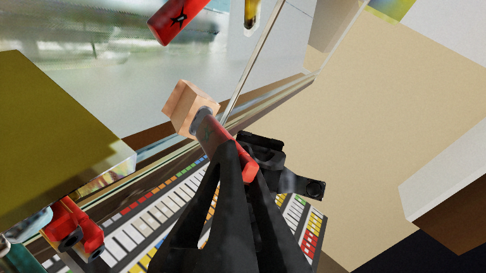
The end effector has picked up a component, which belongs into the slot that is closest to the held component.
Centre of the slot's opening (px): (200, 121)
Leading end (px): (204, 126)
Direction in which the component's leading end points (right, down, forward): [-0.42, -0.42, 0.81]
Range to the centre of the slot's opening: 20.9 cm
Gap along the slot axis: 20.5 mm
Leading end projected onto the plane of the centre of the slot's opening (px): (197, 117)
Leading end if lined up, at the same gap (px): (207, 130)
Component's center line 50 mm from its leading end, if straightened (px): (226, 155)
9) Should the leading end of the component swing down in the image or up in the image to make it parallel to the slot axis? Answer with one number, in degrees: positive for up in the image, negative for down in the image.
0
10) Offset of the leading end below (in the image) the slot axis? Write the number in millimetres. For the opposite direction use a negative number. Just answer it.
-3.9
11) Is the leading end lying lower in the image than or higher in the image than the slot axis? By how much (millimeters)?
Higher, 3.9 mm
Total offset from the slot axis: 4.6 mm
